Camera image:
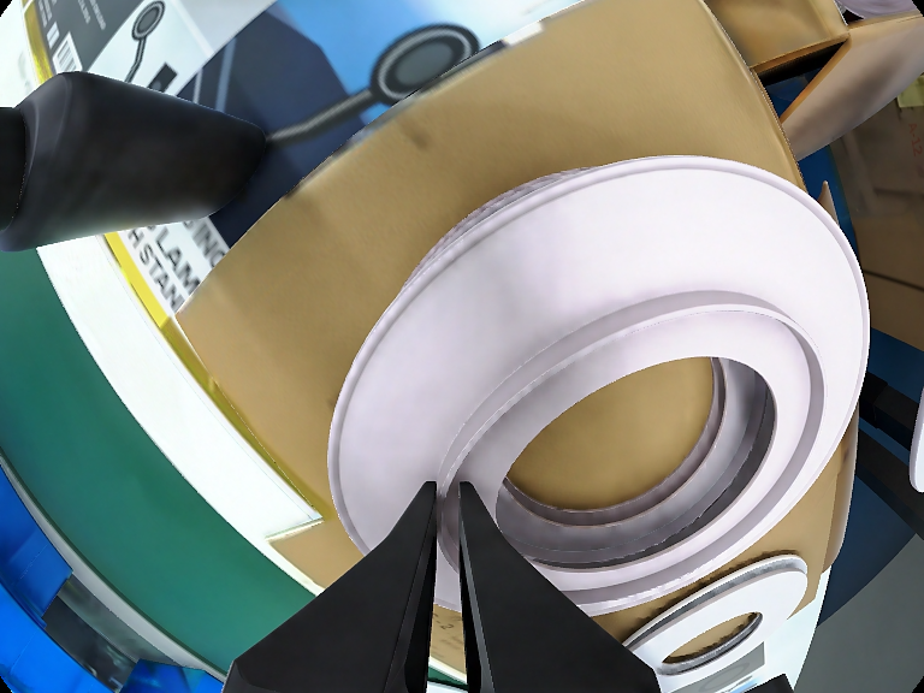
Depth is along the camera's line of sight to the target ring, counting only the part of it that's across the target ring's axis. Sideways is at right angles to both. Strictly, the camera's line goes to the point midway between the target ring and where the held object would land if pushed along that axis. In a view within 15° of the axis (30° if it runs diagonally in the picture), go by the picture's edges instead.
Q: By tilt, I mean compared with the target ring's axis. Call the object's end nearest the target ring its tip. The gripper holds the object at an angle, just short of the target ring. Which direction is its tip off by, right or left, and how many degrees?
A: Right, 5 degrees
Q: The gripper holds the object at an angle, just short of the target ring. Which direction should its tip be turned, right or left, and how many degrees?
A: Left, 5 degrees
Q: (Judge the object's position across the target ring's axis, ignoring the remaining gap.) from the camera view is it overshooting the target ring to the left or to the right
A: to the left
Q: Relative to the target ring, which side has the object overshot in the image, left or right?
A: Left
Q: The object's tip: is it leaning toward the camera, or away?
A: toward
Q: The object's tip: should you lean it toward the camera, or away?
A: away
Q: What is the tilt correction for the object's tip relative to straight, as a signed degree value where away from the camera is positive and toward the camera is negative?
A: +8°
